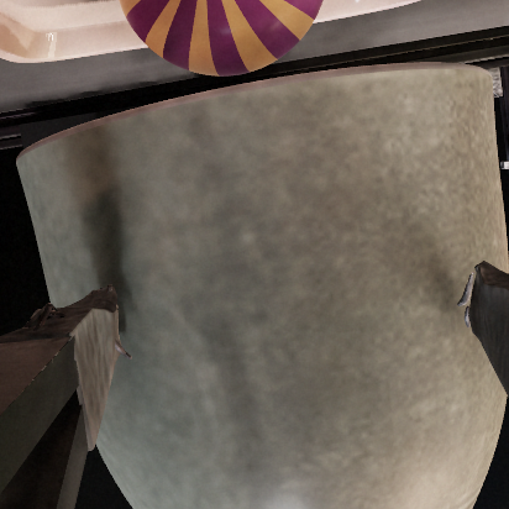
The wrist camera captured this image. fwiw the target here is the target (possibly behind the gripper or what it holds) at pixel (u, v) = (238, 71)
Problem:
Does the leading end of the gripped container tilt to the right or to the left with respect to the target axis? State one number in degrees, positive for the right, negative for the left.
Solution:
-1

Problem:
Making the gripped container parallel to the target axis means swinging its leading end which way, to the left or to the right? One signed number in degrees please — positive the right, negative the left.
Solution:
+1

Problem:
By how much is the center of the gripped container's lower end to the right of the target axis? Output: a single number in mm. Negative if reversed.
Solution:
+2

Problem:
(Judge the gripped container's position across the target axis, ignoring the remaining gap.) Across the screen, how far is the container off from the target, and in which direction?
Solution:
2 mm to the right

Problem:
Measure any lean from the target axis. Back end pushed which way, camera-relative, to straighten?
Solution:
Away from the camera.

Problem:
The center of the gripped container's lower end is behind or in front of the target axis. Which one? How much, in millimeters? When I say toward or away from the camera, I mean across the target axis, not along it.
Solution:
Can't tell exactly from this view: somewhere between 5 mm in front and 10 mm behind. I'd look again from closer, or from another side.
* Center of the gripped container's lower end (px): [252, 121]
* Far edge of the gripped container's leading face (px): [255, 145]
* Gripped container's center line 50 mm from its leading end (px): [283, 304]
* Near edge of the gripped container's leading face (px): [246, 77]
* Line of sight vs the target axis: 84°
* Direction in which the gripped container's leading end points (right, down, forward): [-0.16, -0.99, 0.01]

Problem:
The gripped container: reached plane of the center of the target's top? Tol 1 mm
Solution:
No
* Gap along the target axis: 14 mm
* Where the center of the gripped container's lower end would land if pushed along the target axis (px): [244, 70]
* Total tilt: 6°
